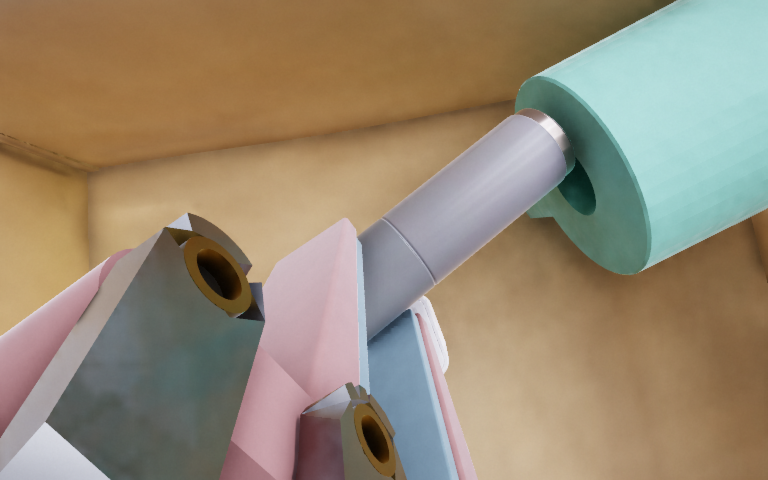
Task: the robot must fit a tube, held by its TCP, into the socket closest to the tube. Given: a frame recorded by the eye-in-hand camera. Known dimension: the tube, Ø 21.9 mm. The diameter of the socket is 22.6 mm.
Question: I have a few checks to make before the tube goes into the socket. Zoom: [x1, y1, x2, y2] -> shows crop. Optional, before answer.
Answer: [250, 0, 690, 440]
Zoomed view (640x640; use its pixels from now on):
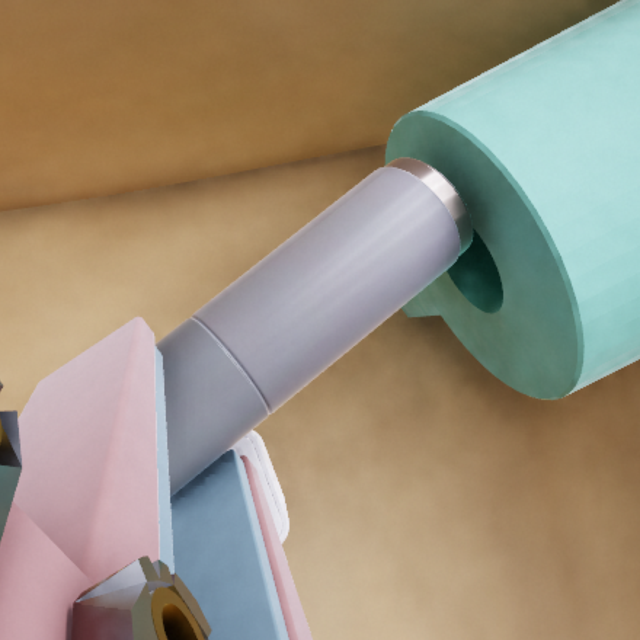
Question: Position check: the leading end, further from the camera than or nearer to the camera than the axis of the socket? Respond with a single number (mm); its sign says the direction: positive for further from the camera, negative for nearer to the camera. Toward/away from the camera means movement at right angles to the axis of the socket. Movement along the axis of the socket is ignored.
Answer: -9
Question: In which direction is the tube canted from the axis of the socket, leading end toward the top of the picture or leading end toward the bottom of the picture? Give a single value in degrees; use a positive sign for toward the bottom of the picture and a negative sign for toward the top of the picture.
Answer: -11
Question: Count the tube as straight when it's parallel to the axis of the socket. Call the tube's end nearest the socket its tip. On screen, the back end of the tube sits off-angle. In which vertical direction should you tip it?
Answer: Up
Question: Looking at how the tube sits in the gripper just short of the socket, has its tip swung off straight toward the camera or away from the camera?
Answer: Its tip has swung 8° away from the camera.
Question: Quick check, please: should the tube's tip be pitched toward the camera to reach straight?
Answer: Yes
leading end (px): (427, 205)
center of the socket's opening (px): (465, 261)
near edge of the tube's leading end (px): (455, 185)
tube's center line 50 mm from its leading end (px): (213, 378)
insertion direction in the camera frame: [0.89, -0.46, -0.05]
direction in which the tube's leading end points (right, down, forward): [0.78, -0.62, 0.10]
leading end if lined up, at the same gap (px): (443, 273)
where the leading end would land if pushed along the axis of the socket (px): (451, 193)
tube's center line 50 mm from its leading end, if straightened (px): (182, 333)
